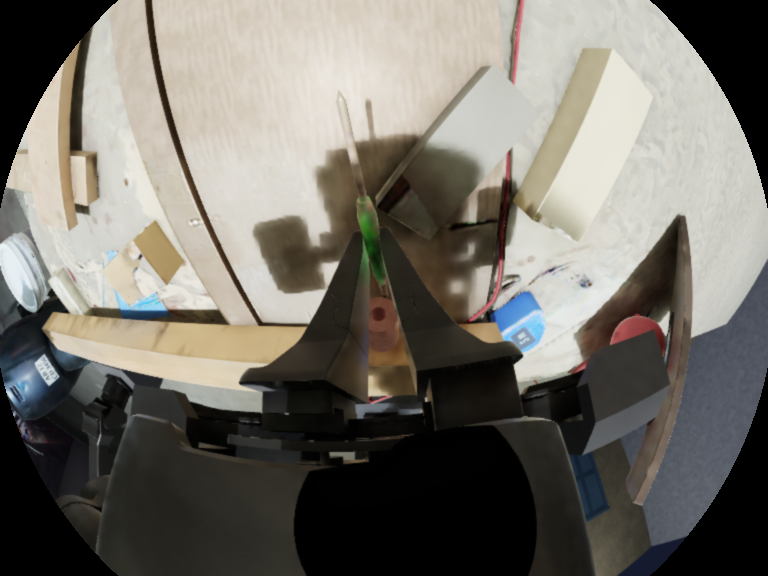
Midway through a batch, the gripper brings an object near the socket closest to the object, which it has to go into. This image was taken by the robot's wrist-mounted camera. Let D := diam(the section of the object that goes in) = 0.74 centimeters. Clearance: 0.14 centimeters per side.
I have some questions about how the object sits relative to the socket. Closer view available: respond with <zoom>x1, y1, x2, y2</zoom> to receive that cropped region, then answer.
<zoom>350, 260, 450, 360</zoom>
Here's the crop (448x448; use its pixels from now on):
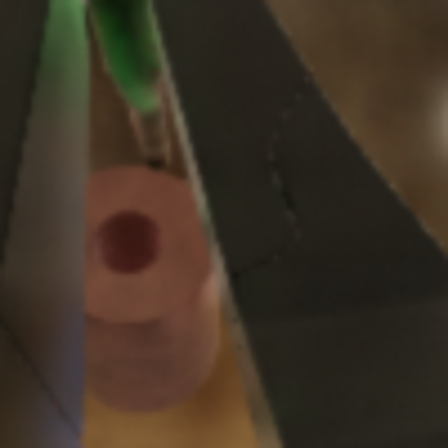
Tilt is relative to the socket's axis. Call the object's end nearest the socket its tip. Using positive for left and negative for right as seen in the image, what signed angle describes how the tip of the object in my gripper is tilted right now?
-4°
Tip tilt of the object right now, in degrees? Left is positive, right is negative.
-4°
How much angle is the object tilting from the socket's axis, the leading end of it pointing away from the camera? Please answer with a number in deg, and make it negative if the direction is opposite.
-1
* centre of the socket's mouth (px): (128,241)
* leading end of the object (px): (157,161)
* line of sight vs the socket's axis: 28°
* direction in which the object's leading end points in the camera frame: [0.12, 0.55, 0.83]
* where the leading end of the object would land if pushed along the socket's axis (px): (163,238)
